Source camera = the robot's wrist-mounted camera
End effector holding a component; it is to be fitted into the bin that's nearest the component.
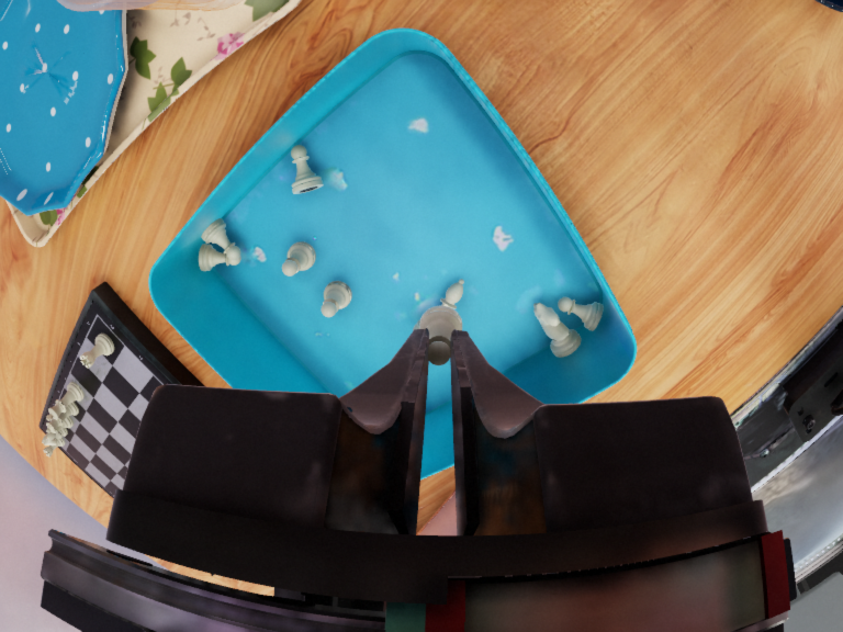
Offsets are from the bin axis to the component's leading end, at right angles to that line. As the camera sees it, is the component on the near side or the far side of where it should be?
the near side
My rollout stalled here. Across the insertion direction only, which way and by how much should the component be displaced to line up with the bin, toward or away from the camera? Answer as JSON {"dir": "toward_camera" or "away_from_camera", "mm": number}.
{"dir": "away_from_camera", "mm": 15.8}
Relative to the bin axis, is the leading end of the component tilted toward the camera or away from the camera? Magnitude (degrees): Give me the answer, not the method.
Toward, 1°
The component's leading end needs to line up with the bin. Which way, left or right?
Left
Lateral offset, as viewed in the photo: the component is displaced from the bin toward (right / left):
Right
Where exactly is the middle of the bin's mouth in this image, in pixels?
(375, 325)
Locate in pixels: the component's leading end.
(441, 324)
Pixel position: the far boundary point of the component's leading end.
(436, 341)
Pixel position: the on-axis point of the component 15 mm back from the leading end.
(439, 345)
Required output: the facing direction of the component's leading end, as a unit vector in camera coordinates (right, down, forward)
[0.08, -0.48, 0.87]
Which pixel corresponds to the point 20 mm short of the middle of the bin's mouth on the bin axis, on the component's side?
(366, 350)
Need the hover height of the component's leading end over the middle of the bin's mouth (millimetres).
13.5 mm
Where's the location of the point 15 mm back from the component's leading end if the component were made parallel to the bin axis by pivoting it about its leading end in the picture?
(439, 344)
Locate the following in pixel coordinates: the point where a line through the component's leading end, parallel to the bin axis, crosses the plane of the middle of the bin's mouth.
(442, 308)
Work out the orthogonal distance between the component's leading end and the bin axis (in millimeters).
30.1 mm
